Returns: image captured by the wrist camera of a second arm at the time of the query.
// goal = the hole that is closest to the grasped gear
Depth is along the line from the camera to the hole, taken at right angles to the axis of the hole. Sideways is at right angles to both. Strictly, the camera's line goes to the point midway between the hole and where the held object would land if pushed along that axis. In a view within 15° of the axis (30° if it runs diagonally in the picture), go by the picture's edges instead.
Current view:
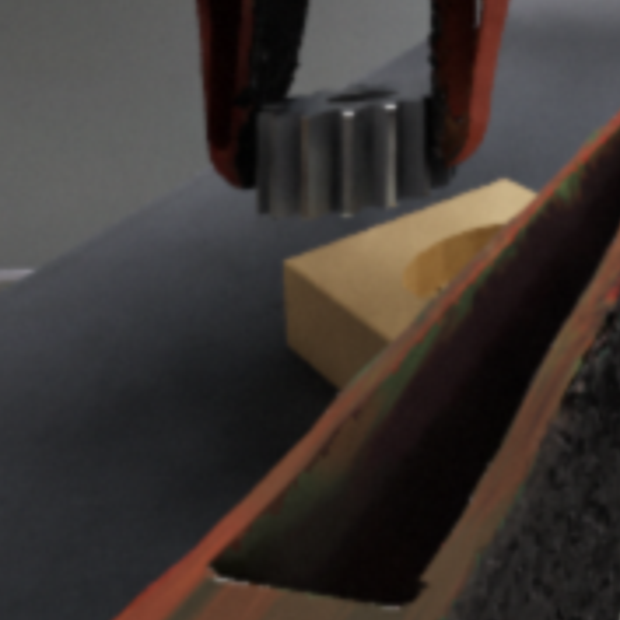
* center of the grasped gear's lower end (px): (361, 191)
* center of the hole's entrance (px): (486, 257)
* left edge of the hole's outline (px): (401, 278)
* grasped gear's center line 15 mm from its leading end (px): (362, 135)
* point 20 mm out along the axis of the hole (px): (485, 196)
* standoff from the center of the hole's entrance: 38.0 mm
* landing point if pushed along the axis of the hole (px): (367, 324)
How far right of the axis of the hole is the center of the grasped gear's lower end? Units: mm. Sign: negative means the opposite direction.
-29.0
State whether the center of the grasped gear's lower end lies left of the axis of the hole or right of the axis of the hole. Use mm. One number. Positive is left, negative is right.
29.0
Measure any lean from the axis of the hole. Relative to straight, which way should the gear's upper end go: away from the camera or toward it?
Its upper end should go toward the camera.
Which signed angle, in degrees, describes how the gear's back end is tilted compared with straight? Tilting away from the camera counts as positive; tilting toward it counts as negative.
+9°
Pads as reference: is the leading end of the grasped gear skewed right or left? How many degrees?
1° left
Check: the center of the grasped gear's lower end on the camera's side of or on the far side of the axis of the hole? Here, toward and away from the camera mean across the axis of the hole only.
camera's side
